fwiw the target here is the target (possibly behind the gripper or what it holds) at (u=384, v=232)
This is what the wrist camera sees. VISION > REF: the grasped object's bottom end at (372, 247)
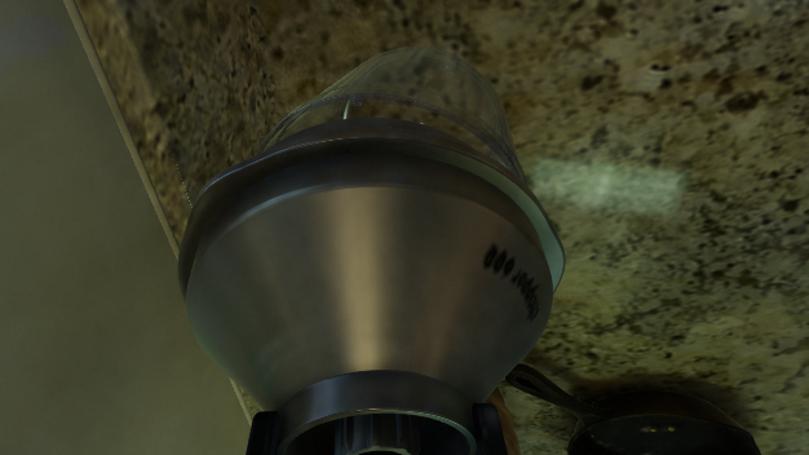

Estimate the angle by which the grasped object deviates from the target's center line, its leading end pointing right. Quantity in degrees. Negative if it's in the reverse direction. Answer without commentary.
-15

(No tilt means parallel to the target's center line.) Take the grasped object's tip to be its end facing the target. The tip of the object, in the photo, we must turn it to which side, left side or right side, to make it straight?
right

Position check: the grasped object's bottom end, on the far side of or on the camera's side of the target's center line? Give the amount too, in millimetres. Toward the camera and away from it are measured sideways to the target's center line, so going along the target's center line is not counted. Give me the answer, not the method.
Camera's side, 7.5 mm
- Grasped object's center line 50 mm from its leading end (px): (375, 349)
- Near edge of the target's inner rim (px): (428, 110)
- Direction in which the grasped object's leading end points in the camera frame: [-0.06, -0.64, 0.76]
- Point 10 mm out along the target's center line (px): (379, 246)
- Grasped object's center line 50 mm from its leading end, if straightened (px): (336, 345)
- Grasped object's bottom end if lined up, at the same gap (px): (374, 261)
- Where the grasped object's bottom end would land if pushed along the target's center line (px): (383, 218)
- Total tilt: 15°
